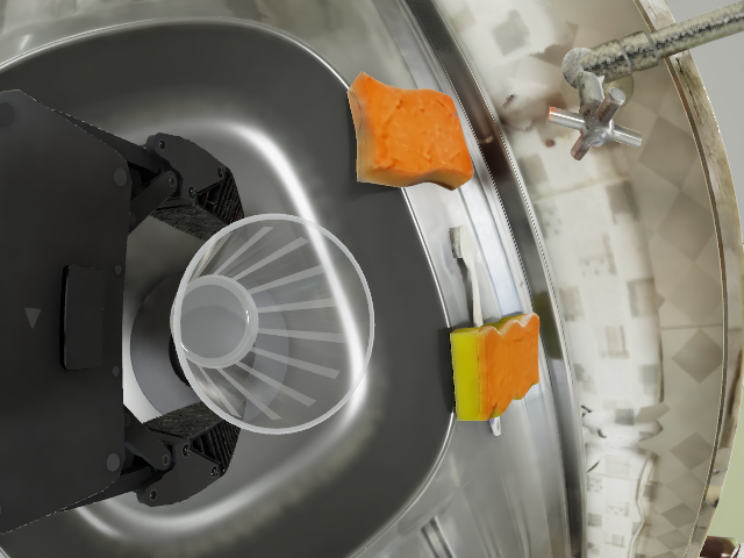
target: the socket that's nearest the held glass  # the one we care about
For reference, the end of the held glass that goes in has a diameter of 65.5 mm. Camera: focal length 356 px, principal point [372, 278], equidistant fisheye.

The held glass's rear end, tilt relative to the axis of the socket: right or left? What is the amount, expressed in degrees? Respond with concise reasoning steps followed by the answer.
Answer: Leading end at [211, 321]
50 mm back along its center line: [230, 322]
If it were straight, that would be at [225, 321]
The difference has a component of 5.2 px right
At about 1.62 px/mm, that's 5.2 / 1.62 = 3.2 mm
Its rear end leans asin(3.2 / 50) = 4° that way, so its leading end points left
Answer: Right, 4°

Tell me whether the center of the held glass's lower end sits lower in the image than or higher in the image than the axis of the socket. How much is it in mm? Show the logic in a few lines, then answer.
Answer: Leading end at [211, 321], socket at [212, 350]
Gap along the axis ≈ 2.6 mm
Pushed straight in, it lands at [211, 321]
Its miss has a component of 28.9 px toward the top of the picture
Scale that way ≈ 1.38 px/mm
Offset = 28.9 / 1.38 = 20.9 mm
Answer: Higher, 20.9 mm

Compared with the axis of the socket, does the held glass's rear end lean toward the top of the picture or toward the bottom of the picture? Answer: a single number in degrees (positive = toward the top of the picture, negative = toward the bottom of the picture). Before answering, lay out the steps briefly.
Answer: Leading end at [211, 321]
50 mm back along its center line: [230, 322]
If it were straight, that would be at [225, 321]
The difference has a component of 0.6 px toward the bottom of the picture
At about 1.69 px/mm, that's 0.6 / 1.69 = 0.4 mm
Its rear end leans asin(0.4 / 50) = 0° that way
Answer: 0

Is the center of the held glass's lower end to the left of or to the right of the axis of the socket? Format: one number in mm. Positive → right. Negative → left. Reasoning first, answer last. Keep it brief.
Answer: Leading end at [211, 321], socket at [212, 350]
Gap along the axis ≈ 2.6 mm
Pushed straight in, it lands at [211, 321]
Its miss has a component of 1.9 px left
Scale that way ≈ 1.32 px/mm
Offset = 1.9 / 1.32 = 1.4 mm
Answer: -1.4

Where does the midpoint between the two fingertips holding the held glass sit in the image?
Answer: [247, 322]

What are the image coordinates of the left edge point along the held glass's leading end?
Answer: [171, 319]

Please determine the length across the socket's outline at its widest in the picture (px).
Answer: 90 px

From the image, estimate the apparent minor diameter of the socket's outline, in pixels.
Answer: 86 px

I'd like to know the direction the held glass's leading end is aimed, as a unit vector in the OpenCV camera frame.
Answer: [-0.63, 0.10, 0.77]

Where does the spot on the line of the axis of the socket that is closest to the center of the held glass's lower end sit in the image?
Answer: [213, 350]
